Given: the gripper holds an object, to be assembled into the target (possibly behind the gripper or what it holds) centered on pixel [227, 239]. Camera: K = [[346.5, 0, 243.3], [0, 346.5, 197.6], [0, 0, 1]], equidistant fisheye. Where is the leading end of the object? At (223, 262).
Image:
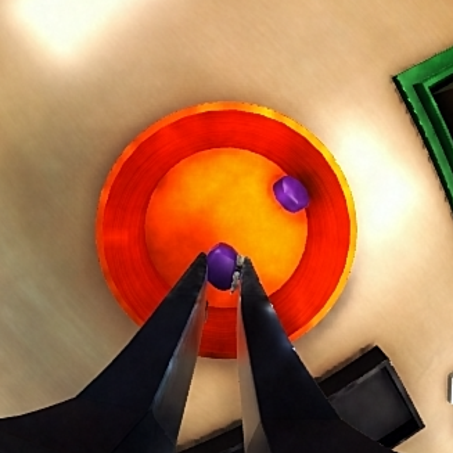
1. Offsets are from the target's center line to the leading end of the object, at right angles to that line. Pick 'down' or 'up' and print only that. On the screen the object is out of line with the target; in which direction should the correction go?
up

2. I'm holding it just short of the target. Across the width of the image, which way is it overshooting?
To the left.

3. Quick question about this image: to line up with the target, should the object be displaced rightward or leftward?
It should be displaced rightward.

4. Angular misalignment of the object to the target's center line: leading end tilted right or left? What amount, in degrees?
4° right

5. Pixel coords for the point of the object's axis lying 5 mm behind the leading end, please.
(222, 266)

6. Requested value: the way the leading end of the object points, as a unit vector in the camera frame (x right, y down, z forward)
[0.01, -0.11, 0.99]

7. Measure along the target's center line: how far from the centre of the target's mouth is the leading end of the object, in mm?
Hard to tell from nearly end-on: probably 1 to 14 mm. A look from the side would help.

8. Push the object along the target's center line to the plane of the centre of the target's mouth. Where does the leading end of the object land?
(223, 257)

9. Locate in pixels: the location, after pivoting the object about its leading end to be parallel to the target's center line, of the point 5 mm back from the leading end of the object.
(223, 266)
